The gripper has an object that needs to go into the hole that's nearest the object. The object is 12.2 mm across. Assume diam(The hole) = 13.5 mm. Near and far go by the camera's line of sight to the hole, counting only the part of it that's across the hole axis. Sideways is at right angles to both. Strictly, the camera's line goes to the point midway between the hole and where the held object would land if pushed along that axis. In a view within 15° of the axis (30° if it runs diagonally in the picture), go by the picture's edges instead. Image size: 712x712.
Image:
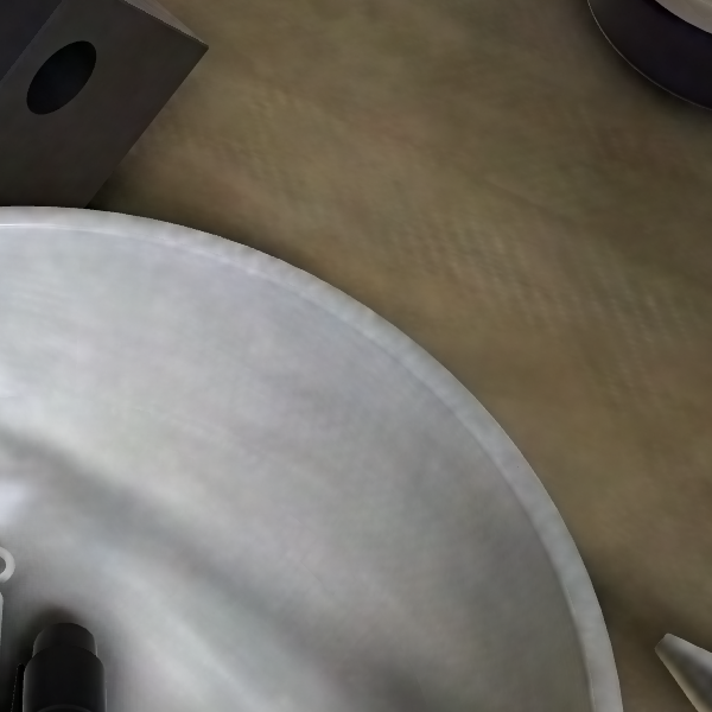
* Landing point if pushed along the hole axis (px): (59, 89)
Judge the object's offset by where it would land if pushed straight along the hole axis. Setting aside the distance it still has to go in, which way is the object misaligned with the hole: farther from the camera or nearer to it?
Farther
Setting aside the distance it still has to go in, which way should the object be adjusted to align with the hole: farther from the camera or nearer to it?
Nearer
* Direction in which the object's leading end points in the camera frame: [-0.74, -0.61, 0.29]
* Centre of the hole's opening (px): (61, 78)
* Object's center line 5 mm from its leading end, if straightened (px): (691, 668)
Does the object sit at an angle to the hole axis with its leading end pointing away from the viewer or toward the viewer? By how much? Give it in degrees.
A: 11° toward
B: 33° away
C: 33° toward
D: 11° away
A
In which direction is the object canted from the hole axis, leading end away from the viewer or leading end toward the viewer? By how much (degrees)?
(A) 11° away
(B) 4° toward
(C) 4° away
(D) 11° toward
D
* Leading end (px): (660, 640)
